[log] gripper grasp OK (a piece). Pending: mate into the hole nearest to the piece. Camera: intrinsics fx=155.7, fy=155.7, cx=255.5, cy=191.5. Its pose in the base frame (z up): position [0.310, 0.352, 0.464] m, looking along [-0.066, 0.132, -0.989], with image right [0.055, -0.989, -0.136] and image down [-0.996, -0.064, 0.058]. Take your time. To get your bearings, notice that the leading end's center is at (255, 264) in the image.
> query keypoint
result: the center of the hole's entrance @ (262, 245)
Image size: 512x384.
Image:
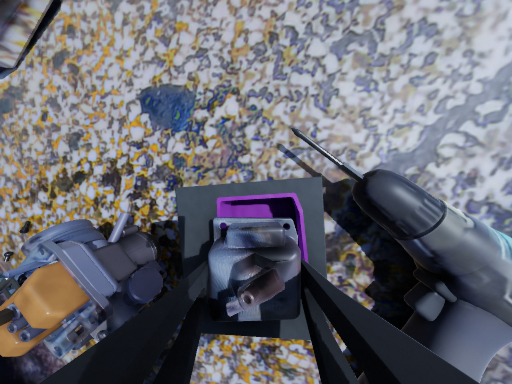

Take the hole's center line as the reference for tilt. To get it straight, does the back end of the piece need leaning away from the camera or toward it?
Away from the camera
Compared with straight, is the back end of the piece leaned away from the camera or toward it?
Toward the camera
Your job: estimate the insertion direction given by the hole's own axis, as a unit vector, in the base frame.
[0.00, 0.00, -1.00]
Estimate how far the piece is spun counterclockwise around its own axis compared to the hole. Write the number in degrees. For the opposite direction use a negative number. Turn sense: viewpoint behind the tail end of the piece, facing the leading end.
-5
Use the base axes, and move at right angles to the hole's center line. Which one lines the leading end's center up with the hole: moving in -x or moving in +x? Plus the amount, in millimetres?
+x, 11.7 mm
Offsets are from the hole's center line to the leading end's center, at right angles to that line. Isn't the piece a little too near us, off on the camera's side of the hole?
No
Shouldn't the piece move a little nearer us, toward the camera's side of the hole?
Yes
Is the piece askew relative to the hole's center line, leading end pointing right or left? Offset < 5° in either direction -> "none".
Left
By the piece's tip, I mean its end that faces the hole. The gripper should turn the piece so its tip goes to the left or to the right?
So the tip goes to the right.
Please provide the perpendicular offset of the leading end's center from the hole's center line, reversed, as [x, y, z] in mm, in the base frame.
[11.7, -3.1, 0.0]
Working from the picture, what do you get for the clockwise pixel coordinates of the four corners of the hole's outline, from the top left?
(218, 201), (301, 196), (307, 291), (226, 289)
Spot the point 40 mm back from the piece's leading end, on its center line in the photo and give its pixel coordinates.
(256, 310)
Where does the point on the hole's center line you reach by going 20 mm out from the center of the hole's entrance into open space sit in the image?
(258, 258)
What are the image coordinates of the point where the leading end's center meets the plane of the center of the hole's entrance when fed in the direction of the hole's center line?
(256, 260)
